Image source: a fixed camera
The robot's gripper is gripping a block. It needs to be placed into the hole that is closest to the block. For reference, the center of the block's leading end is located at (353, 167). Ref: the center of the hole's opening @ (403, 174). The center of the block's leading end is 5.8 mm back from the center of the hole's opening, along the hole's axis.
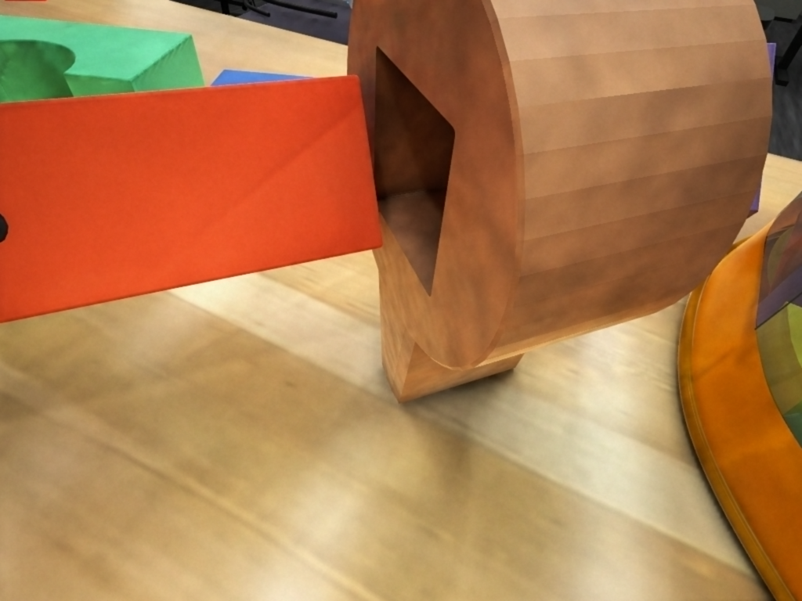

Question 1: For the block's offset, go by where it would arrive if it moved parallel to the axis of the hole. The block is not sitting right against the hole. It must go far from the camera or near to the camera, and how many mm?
Near to the camera, by 21 mm.

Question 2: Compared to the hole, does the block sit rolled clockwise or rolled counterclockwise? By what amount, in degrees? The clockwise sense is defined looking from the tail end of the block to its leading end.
31° counterclockwise

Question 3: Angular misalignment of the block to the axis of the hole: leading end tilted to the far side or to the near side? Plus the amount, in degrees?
0°
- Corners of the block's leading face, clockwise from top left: (326, 100), (360, 72), (385, 248), (348, 230)
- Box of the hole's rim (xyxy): [373, 44, 456, 299]
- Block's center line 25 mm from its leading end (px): (252, 181)
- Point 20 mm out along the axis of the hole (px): (314, 188)
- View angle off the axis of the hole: 70°
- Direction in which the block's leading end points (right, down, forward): [0.93, -0.22, 0.28]
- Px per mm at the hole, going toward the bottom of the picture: 4.7
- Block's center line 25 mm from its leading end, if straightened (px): (253, 181)
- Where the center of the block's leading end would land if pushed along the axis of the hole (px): (374, 163)
